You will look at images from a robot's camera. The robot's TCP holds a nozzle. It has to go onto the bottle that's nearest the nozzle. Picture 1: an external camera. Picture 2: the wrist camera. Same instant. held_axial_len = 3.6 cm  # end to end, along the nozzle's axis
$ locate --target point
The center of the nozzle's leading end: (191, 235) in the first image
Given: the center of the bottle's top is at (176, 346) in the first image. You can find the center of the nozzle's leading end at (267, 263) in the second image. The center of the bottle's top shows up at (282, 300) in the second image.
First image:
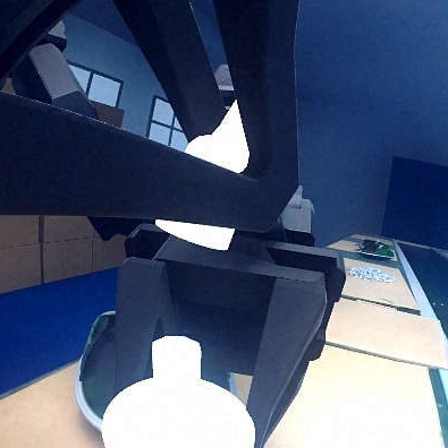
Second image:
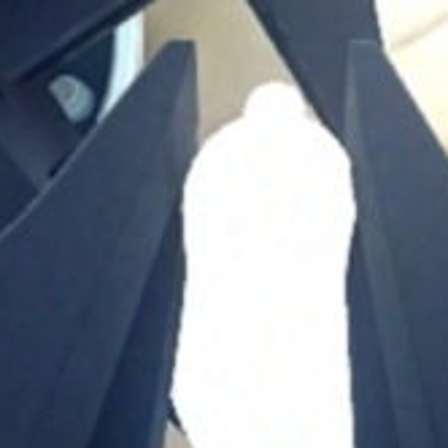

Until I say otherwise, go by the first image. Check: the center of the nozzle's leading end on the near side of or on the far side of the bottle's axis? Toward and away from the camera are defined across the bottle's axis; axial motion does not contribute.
near side

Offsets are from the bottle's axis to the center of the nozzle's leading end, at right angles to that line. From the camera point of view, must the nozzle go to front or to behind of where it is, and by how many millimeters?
To behind, 2.5 mm

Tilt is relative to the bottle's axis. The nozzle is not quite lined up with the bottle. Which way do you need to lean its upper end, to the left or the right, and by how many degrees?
To the left, 15°

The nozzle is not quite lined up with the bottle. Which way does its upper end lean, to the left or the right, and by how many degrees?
To the right, 15°

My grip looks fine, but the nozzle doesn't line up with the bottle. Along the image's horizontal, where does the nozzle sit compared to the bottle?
To the right of it.

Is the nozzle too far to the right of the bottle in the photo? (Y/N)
Y
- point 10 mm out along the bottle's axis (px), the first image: (177, 310)
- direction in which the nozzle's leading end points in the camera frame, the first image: [-0.38, 0.91, 0.14]
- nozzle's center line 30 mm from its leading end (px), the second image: (264, 133)
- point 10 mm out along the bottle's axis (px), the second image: (268, 290)
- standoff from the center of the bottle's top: 28.7 mm
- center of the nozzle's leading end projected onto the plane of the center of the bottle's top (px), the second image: (307, 297)
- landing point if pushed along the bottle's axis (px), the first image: (184, 352)

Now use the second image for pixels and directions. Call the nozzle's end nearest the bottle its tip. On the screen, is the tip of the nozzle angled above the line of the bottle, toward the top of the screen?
No

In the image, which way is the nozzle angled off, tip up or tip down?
Tip down
